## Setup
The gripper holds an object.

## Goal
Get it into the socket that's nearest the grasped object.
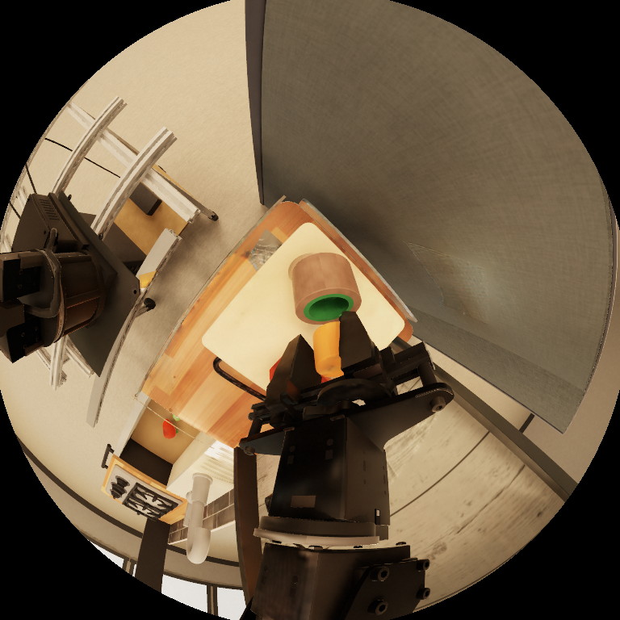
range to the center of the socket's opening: 15.1 cm

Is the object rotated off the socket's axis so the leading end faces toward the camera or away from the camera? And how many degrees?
away, 14°
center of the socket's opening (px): (329, 308)
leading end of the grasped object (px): (332, 334)
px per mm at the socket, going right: 1.5
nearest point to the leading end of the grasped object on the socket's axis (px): (333, 332)
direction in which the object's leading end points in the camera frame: [-0.08, -0.70, 0.71]
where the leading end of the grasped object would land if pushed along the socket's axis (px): (328, 311)
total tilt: 14°
